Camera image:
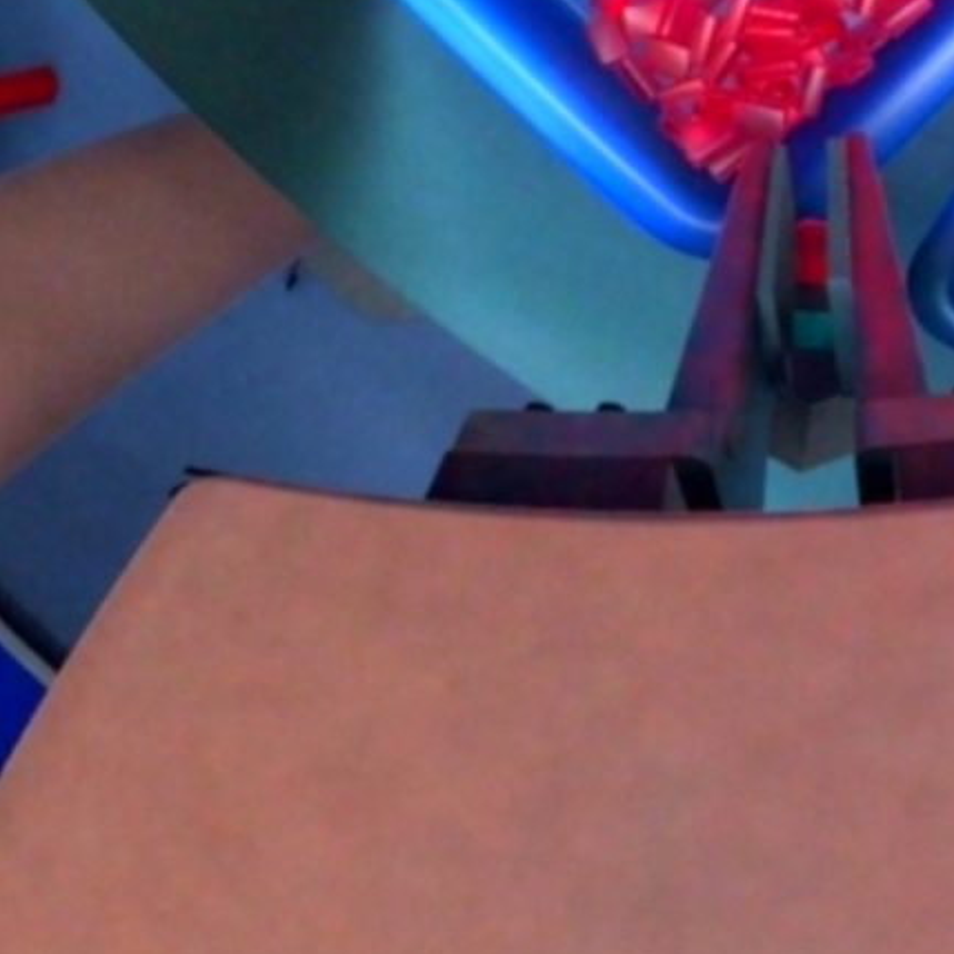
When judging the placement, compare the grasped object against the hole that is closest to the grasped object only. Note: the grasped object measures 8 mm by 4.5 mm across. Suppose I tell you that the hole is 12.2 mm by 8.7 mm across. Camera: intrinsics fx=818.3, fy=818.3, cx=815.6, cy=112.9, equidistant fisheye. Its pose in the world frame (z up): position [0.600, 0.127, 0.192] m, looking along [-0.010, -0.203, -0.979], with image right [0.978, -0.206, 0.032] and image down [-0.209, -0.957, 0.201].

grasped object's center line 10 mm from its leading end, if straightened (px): (819, 236)
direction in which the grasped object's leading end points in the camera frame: [-0.10, 0.94, 0.32]

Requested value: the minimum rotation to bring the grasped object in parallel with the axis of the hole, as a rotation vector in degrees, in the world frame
[9, -3, -1]
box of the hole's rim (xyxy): [779, 312, 844, 346]
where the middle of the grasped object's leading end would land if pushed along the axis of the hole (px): (809, 311)

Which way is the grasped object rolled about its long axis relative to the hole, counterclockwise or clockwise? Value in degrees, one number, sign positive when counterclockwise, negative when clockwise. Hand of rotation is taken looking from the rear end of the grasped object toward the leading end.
-2

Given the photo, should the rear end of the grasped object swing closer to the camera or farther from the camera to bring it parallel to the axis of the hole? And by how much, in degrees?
closer, 9 degrees
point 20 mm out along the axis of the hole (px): (824, 247)

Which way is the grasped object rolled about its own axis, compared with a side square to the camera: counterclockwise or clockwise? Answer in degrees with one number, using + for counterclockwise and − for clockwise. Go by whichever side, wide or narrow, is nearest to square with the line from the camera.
2

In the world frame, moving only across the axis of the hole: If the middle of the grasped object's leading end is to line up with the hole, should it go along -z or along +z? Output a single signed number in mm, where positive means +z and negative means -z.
4.9
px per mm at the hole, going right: 5.3
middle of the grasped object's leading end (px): (813, 278)
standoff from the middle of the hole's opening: 8.5 mm

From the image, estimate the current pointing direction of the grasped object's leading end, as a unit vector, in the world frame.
[-0.29, -0.95, -0.13]
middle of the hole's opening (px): (812, 329)

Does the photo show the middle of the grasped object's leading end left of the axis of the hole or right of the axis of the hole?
left

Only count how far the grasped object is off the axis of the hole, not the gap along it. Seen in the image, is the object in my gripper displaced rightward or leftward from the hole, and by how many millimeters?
Leftward, 1.1 mm

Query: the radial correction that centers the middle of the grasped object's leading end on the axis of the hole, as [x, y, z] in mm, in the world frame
[0.2, -1.6, 4.9]

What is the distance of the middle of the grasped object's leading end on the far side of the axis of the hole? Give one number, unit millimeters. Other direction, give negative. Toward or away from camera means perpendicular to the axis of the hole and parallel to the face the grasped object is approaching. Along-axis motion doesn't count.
5.1

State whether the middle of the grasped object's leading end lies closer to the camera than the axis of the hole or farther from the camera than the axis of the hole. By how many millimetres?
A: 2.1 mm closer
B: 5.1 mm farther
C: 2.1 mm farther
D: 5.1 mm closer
B
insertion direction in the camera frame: [-0.11, 0.88, 0.47]
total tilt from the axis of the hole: 9 degrees
